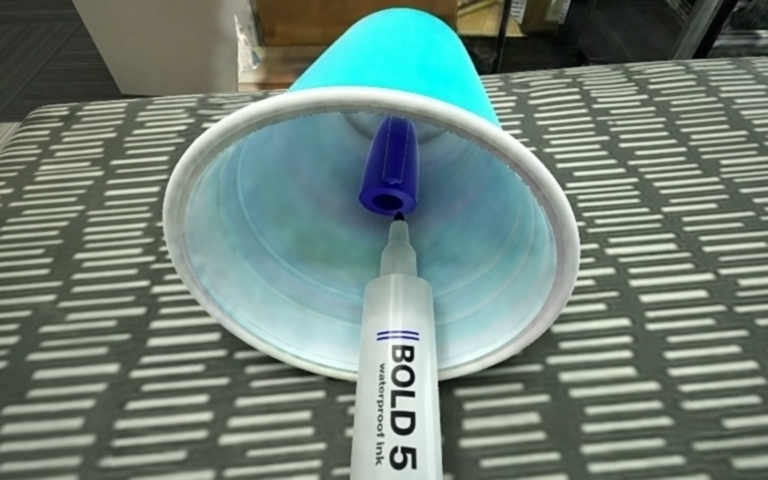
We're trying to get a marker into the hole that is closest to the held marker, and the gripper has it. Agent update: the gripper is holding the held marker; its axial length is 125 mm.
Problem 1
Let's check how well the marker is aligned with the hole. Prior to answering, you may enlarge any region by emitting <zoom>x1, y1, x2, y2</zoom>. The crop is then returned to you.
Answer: <zoom>350, 140, 490, 280</zoom>
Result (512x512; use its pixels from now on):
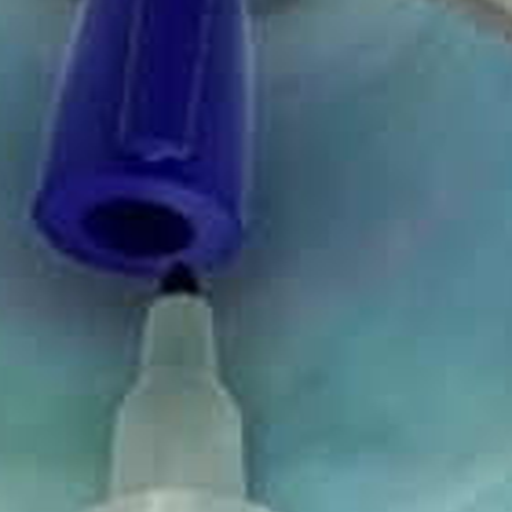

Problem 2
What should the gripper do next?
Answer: Swing the marker's tail end 3.3° left and 10.3° away from the camera, pivoting on its leading end. Move the marker 4.7 mm left and 3.6 mm away from the camera. Then slide it straight in.

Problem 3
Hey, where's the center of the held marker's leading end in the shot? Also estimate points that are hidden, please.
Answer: [179, 262]

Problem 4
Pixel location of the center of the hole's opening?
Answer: [137, 227]

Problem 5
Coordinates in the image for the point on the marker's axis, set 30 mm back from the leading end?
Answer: [178, 476]

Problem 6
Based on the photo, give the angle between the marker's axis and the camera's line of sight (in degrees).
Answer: 38.6°

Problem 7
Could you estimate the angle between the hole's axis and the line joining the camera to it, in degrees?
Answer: 47.7°

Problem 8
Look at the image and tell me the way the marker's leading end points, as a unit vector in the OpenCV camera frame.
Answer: [0.03, -0.67, 0.74]

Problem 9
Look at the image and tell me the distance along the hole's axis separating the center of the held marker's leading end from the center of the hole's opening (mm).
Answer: 7.4 mm

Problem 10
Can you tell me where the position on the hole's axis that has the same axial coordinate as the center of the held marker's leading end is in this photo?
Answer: [131, 279]

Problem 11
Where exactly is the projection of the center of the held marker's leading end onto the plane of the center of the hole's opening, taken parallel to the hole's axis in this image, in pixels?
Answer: [185, 209]

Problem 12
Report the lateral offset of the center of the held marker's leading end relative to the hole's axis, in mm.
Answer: 6.0 mm
